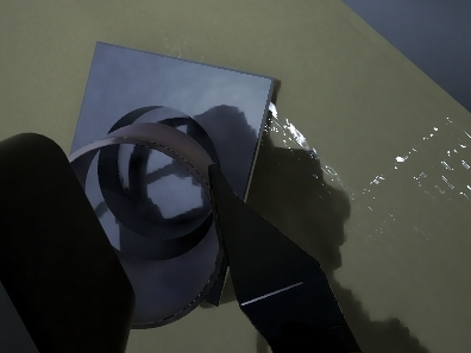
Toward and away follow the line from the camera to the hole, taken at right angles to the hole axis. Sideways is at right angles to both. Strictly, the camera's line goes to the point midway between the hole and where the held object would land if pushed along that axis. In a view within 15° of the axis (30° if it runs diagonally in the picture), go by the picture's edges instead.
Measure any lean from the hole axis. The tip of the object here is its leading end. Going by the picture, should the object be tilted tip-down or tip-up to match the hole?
tip-down
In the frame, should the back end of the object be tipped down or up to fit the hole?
up
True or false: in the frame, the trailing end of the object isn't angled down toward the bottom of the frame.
False
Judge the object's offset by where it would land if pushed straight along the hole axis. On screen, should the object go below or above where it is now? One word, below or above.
above
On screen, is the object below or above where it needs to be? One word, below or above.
below
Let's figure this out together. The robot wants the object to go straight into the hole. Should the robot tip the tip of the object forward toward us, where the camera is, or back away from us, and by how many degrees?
Forward toward us, 6 degrees.
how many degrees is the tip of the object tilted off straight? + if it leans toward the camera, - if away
-6°
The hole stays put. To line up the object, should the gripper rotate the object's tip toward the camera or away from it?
Rotate the tip 6° toward the camera.
